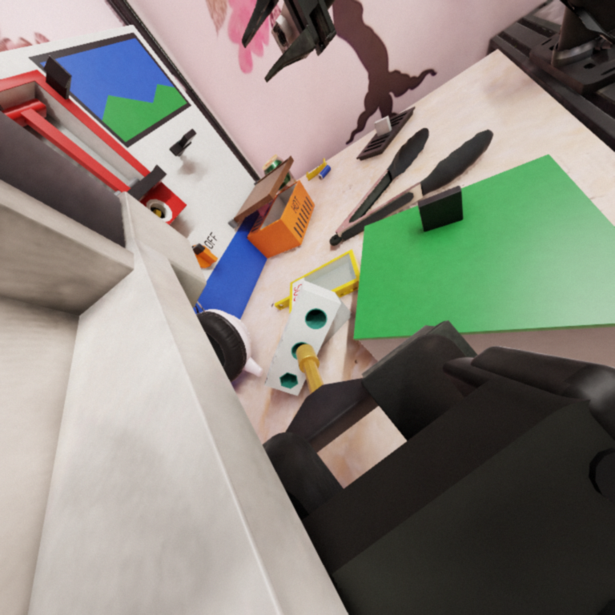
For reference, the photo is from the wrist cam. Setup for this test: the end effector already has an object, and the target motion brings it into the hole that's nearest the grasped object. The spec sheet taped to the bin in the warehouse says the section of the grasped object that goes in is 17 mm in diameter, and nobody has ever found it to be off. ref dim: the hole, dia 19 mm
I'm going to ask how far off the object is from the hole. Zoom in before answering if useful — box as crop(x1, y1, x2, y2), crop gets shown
crop(260, 310, 360, 410)
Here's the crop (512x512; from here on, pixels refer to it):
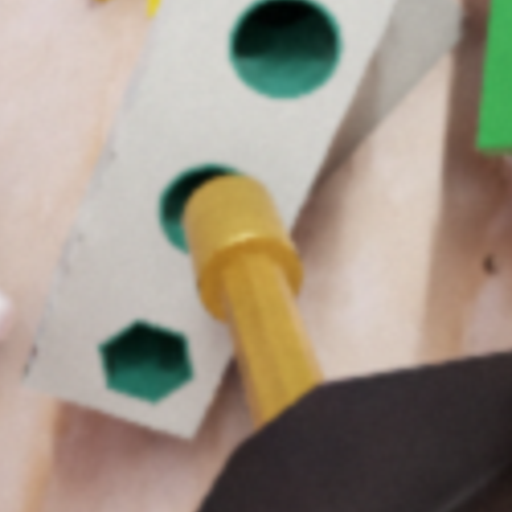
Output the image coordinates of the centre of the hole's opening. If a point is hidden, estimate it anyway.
[212, 212]
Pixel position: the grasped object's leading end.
[228, 212]
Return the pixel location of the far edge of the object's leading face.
[226, 252]
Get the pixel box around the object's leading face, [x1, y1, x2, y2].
[182, 171, 272, 252]
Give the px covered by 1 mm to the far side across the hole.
4.5
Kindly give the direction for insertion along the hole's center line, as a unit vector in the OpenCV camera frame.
[0.00, -0.31, 0.95]
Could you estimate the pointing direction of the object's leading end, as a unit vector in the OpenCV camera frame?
[-0.18, -0.30, 0.94]
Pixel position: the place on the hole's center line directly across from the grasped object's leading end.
[210, 251]
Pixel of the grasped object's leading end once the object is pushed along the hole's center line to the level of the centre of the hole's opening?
[228, 175]
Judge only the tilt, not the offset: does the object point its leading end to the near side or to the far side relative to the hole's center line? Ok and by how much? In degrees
0°
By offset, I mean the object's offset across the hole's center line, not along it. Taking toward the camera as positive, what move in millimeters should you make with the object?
-8.1 mm
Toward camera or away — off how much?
8.1 mm toward the camera.
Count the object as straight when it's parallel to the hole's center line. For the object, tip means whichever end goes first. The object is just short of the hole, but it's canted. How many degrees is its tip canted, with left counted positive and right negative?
+10°
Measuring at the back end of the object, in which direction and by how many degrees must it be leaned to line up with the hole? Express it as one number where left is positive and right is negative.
+10°
